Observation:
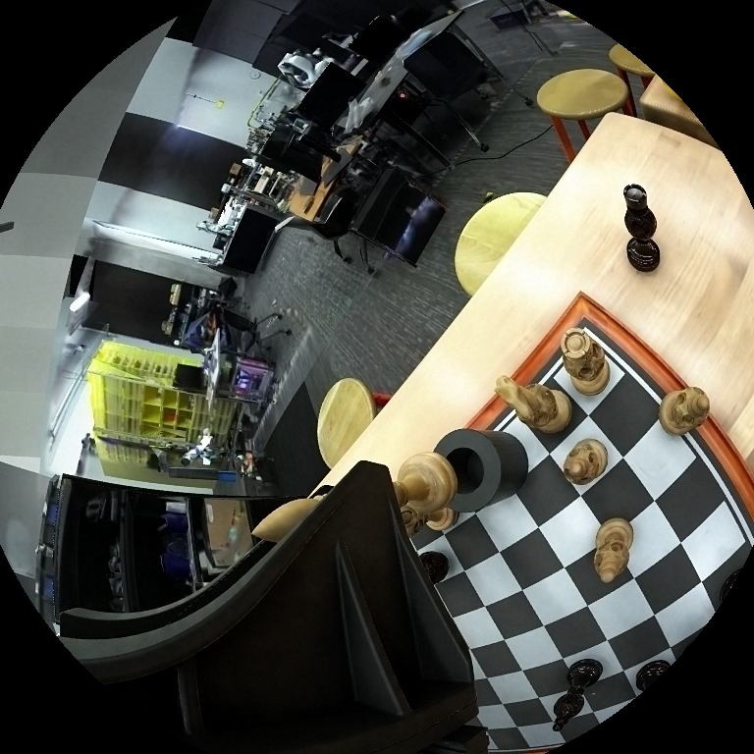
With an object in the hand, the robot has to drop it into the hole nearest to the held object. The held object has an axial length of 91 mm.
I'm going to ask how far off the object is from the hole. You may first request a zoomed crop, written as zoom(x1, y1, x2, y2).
zoom(150, 310, 560, 720)
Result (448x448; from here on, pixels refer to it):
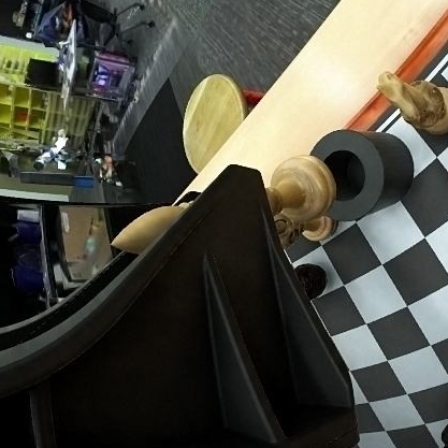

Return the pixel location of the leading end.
x=307, y=186

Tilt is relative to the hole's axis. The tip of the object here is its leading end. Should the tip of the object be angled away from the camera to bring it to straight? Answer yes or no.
no

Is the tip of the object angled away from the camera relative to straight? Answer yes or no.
yes

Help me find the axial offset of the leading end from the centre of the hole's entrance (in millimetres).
48.8 mm

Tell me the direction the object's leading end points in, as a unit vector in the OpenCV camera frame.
[0.69, 0.06, 0.72]

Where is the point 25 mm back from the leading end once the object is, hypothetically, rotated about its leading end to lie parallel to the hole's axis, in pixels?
x=268, y=191

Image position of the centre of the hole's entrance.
x=341, y=176

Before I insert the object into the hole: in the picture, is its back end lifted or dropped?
Dropped

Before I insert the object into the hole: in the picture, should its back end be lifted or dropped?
Lifted

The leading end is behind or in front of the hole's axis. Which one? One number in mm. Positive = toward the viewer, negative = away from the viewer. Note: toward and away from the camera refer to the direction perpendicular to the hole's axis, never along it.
11.9

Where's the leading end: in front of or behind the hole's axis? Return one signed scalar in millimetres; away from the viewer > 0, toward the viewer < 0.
-11.9

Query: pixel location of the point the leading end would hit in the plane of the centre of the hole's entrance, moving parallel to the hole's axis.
x=359, y=178
